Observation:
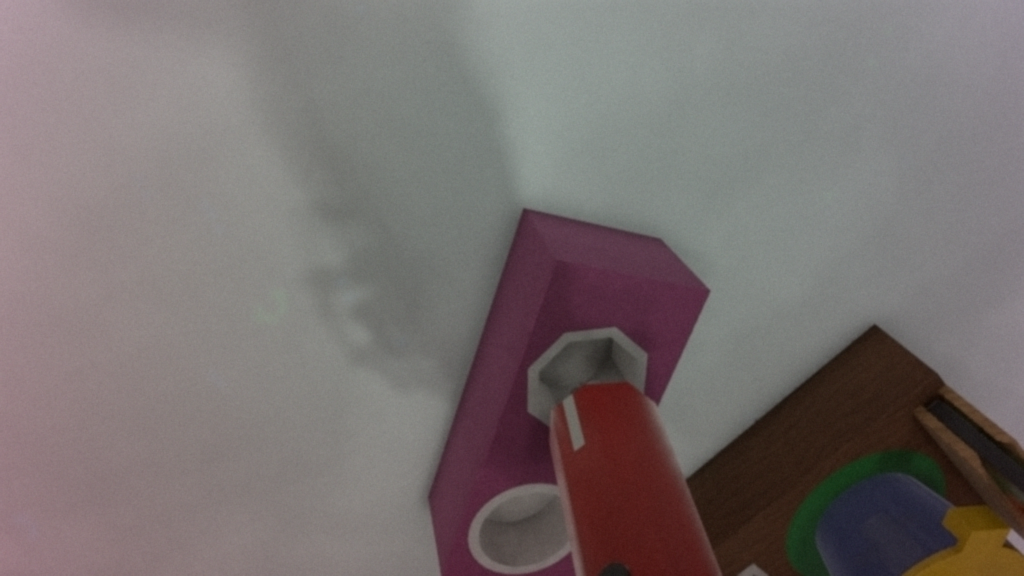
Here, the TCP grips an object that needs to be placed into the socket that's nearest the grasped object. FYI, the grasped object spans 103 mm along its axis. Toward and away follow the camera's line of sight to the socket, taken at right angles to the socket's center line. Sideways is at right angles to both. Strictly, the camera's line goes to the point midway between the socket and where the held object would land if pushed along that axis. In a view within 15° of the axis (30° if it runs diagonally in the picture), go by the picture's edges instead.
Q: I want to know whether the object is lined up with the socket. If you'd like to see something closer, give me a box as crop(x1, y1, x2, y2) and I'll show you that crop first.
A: crop(480, 166, 890, 576)
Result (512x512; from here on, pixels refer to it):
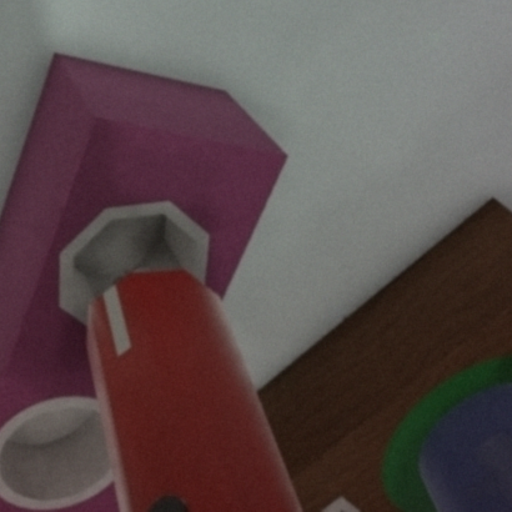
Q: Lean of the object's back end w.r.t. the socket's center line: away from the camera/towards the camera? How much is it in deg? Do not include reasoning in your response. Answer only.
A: 2° away
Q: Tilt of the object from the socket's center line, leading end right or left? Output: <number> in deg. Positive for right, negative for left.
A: 8
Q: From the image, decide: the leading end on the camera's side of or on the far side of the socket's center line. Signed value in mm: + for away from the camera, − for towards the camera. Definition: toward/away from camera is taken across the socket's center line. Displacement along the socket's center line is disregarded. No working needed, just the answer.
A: 3
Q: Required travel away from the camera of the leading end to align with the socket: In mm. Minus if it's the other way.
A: -3
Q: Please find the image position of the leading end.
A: (141,282)
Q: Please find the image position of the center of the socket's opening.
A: (134,270)
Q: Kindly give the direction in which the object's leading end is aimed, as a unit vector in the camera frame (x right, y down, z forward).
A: [-0.10, -0.55, 0.83]
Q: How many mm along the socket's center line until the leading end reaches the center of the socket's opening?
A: 2 mm
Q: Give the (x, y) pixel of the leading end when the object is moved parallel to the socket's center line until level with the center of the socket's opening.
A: (138,278)
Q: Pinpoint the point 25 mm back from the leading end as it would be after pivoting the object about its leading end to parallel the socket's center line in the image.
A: (171,339)
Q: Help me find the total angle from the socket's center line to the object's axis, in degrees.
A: 8
